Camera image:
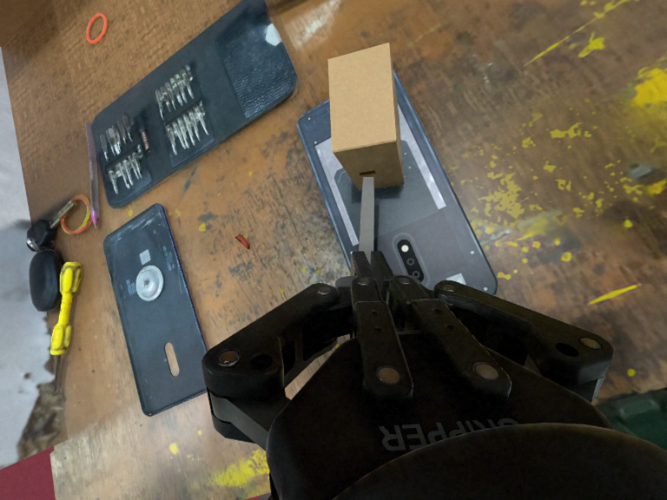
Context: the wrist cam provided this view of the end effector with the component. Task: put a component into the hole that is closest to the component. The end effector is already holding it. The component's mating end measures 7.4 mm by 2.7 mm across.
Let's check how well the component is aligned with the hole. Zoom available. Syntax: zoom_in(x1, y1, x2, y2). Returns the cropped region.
zoom_in(310, 140, 420, 250)
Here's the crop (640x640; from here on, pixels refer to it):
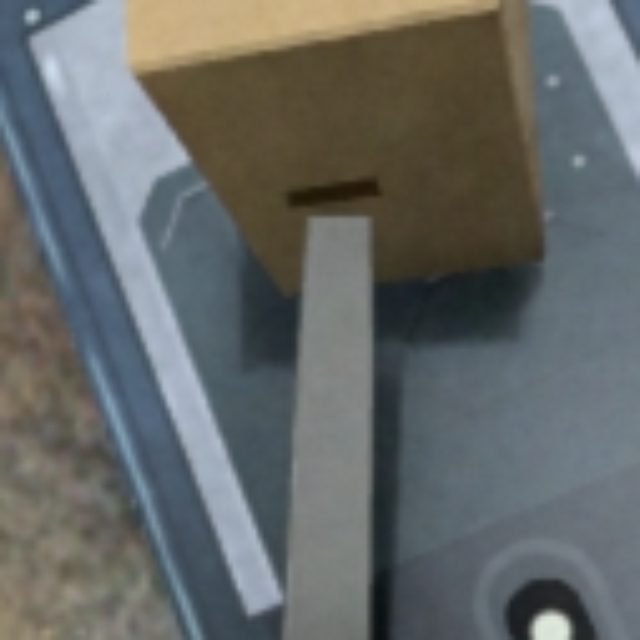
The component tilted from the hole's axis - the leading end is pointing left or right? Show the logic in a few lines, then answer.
Leading end at (338, 217)
30 mm back along its center line: (330, 530)
If it were straight, that would be at (357, 528)
The difference has a component of 27.6 px left
At about 10.55 px/mm, that's 27.6 / 10.55 = 2.6 mm
Its back end leans asin(2.6 / 30) = 5° that way, so its leading end points right
Final answer: right
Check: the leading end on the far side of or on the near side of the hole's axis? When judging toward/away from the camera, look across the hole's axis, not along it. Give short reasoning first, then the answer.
Leading end at (338, 217), hole at (331, 193)
Gap along the axis ≈ 4.9 mm
Pushed straight in, it lands at (335, 167)
Its miss has a component of 25.3 px to the near side
Scale that way ≈ 3.99 px/mm
Offset = 25.3 / 3.99 = 6.3 mm
Final answer: near side
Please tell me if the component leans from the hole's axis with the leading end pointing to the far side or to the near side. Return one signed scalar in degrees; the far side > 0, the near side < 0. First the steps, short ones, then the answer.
If it were straight, the component would be seen about 69° from end-on
It's seen about 89° from end-on
Its back end leans 89 - 69 = 20° to the far side, so its leading end points to the near side
Final answer: -20
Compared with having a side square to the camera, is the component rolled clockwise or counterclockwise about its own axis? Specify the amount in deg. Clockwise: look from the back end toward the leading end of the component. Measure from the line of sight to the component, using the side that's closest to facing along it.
Unclear from this view: somewhere between 38° clockwise and 8° clockwise. I'd look again from closer, or from another side.
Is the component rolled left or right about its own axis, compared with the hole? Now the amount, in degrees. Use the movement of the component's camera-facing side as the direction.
Hard to tell from this view: probably between 4° left and 27° right. I'd look again from closer, or from another side.
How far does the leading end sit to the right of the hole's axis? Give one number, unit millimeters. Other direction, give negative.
+0.6
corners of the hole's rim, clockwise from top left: (279, 192), (375, 177), (382, 195), (289, 209)
